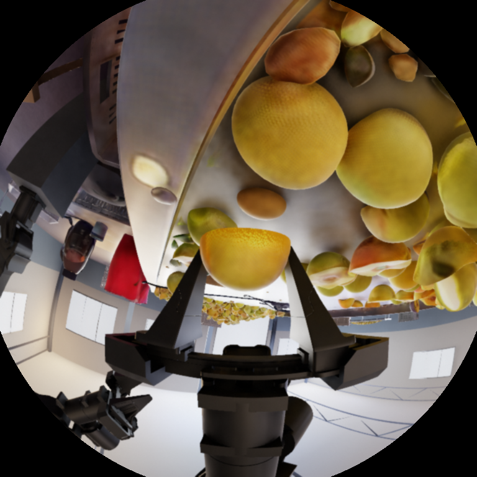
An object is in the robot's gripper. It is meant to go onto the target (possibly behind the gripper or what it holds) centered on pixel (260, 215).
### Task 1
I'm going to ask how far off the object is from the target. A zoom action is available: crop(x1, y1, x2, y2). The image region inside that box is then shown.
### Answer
crop(160, 180, 300, 320)
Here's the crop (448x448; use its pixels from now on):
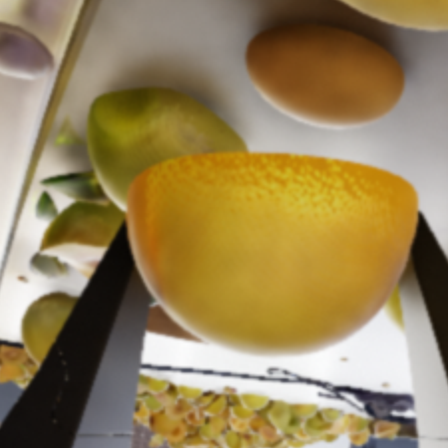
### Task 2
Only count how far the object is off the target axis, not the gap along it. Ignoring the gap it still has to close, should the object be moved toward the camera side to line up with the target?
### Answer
Yes
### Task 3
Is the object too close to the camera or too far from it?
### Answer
Too far
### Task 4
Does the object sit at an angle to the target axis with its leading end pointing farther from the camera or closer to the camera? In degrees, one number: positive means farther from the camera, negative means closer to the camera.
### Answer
-1
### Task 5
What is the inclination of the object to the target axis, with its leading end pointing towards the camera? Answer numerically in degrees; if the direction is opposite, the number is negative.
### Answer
1
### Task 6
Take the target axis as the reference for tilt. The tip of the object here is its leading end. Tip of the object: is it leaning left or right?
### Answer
Left.
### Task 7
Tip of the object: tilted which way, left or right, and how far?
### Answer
7° to the left
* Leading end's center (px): (274, 209)
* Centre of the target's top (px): (320, 113)
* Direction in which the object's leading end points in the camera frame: [0.04, -0.91, 0.41]
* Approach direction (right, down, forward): [0.16, -0.89, 0.42]
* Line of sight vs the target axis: 57°
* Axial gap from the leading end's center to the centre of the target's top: 21 mm
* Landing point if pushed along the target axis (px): (286, 131)
